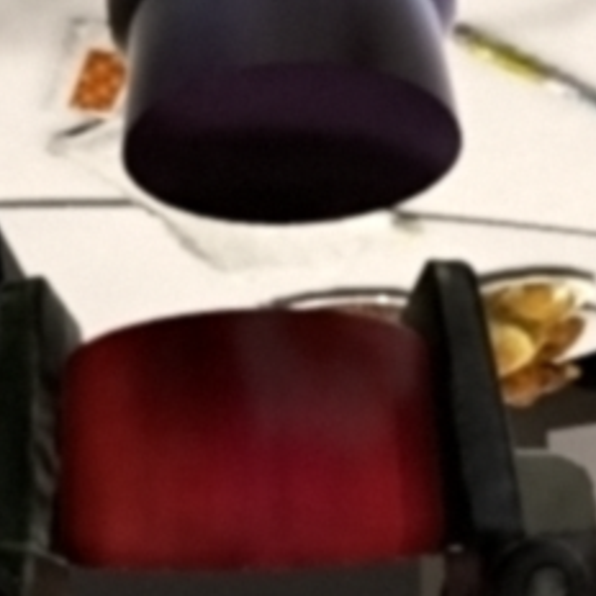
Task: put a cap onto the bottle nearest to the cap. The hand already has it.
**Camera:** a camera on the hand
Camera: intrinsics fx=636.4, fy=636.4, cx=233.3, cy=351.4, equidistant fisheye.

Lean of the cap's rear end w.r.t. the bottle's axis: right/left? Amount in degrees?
0 degrees
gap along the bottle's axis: 22.0 mm
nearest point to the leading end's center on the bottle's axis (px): [304, 339]
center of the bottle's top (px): [293, 164]
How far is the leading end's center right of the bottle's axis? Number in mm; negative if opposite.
-7.7
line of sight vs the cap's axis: 75 degrees
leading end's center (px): [244, 370]
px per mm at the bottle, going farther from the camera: 3.7
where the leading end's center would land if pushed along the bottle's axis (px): [239, 226]
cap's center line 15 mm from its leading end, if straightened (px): [248, 475]
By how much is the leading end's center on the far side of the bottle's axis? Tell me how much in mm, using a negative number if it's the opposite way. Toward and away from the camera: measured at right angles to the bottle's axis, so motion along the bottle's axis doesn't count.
19.6
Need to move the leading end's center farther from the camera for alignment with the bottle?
no
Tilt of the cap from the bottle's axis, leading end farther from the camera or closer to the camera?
farther
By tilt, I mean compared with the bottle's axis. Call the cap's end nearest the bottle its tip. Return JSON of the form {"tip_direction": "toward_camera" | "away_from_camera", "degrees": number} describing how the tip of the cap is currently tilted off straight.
{"tip_direction": "away_from_camera", "degrees": 6}
